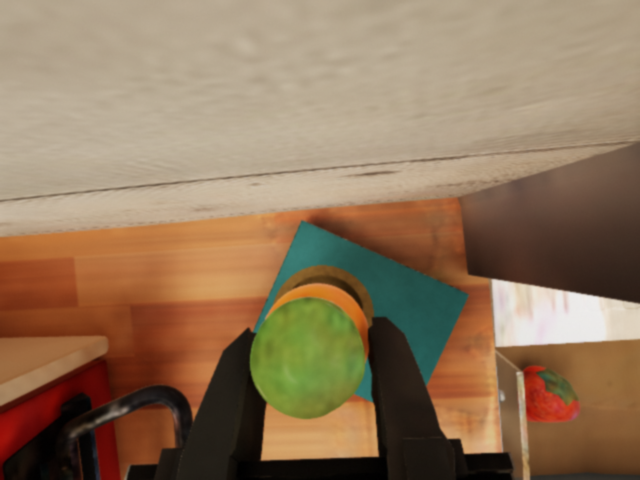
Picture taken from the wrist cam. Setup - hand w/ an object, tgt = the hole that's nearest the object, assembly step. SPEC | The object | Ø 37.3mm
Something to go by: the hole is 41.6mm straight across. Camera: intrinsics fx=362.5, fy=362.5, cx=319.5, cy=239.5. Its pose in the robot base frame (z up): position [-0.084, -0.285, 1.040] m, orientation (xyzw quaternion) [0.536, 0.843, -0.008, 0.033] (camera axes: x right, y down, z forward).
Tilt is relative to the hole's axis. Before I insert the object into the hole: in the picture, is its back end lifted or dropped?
Lifted
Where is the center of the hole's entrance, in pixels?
x=322, y=316
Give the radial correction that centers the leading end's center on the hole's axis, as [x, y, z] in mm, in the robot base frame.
[4.0, 0.9, 0.0]
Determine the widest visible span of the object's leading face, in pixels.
97
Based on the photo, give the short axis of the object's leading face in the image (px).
94
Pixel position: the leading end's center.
x=318, y=331
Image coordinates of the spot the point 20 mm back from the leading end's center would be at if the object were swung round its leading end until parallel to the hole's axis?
x=314, y=347
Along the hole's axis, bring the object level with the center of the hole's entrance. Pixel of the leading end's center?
x=324, y=308
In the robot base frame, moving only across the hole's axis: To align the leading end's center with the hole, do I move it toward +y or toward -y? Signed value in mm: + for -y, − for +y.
-0.9
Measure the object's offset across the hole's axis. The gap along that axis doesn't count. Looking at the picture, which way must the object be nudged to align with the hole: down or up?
Down
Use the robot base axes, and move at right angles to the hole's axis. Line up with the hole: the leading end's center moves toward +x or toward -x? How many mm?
4.0 mm +x
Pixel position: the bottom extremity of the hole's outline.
x=322, y=357
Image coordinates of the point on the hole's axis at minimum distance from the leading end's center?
x=316, y=341
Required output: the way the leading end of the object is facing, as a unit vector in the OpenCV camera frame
[0.07, 0.08, 0.99]
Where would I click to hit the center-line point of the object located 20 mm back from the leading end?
x=314, y=341
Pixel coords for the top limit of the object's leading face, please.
x=319, y=283
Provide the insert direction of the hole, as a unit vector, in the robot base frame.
[0.00, 0.00, -1.00]
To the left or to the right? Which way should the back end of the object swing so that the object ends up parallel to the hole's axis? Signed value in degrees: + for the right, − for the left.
0
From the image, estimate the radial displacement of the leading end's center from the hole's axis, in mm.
4.1
